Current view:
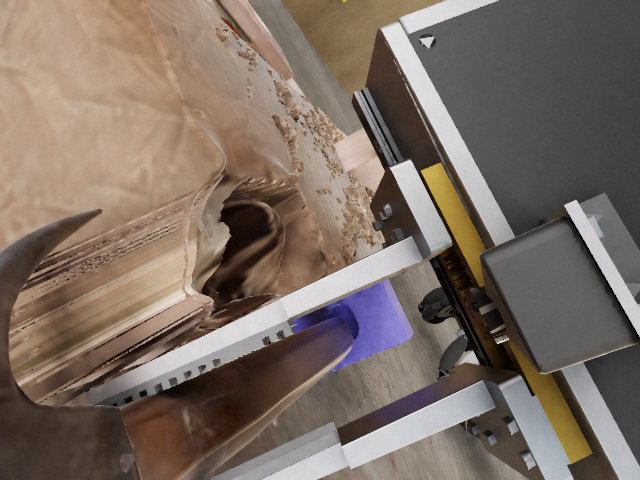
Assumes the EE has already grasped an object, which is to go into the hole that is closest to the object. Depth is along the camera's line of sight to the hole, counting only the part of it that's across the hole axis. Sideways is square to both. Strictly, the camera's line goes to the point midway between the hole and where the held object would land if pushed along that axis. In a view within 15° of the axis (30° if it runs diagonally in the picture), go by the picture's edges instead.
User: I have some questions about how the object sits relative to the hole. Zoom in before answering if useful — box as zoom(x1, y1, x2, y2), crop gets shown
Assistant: zoom(270, 270, 390, 390)
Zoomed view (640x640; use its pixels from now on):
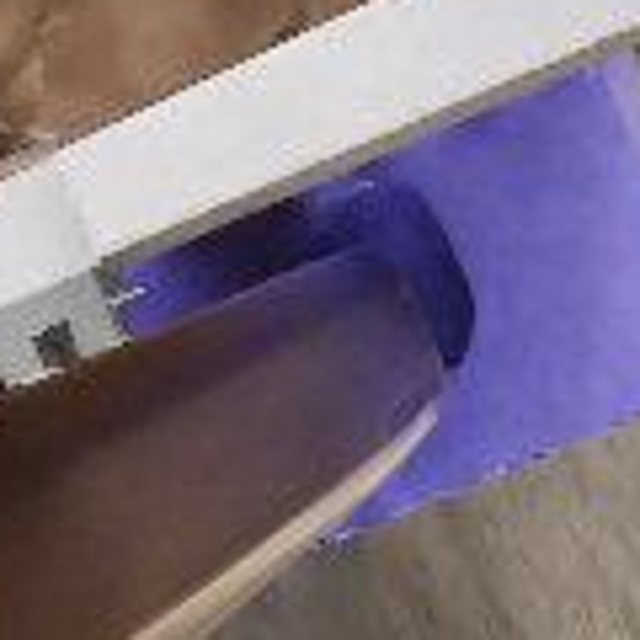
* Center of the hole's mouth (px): [389, 283]
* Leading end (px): [365, 349]
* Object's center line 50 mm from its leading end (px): [289, 395]
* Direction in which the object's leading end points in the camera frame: [0.24, 0.10, 0.97]
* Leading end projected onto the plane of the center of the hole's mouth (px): [368, 347]
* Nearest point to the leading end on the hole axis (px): [386, 285]
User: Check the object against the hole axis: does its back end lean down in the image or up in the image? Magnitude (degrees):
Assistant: 0 degrees
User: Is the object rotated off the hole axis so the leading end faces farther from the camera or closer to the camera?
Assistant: Farther
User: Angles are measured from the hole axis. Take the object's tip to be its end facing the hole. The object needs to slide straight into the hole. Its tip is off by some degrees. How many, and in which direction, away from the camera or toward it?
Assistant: 5 degrees, away from the camera.
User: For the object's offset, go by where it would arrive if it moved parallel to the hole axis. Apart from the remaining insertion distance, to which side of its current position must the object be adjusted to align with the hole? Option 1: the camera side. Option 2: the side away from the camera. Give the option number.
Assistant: 1
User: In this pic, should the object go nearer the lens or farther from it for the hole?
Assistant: Nearer
